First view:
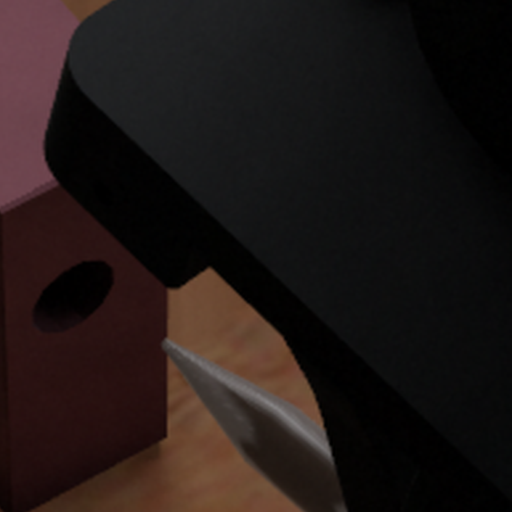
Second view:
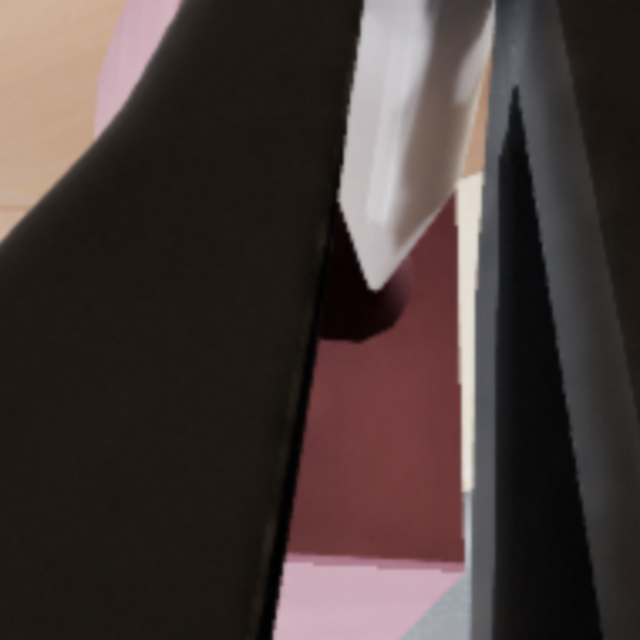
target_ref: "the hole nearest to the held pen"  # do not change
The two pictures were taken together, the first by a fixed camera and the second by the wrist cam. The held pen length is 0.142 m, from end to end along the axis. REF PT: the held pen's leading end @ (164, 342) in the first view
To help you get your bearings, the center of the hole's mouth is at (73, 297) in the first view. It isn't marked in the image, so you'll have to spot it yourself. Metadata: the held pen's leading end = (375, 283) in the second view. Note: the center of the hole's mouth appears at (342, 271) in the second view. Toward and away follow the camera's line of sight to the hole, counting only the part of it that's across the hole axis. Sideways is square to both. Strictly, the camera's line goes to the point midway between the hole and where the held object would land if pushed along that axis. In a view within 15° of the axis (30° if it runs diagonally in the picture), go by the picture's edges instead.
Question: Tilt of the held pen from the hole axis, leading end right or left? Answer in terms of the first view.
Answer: left
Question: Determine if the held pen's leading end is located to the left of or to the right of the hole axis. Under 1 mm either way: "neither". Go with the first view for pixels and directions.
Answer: right
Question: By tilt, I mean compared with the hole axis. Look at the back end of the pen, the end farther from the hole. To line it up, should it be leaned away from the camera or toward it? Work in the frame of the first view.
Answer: Toward it
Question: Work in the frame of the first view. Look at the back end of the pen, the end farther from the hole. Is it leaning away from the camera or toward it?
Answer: Away
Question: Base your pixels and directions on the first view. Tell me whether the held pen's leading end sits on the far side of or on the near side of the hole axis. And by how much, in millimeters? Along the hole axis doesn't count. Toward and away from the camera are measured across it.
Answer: near side, 5.9 mm
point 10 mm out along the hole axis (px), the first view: (124, 357)
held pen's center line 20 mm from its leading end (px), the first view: (299, 458)
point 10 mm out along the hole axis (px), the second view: (378, 214)
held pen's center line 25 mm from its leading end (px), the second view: (409, 81)
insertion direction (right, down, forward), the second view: [-0.31, 0.55, 0.78]
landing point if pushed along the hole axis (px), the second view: (319, 366)
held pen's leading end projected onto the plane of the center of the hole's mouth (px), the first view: (84, 249)
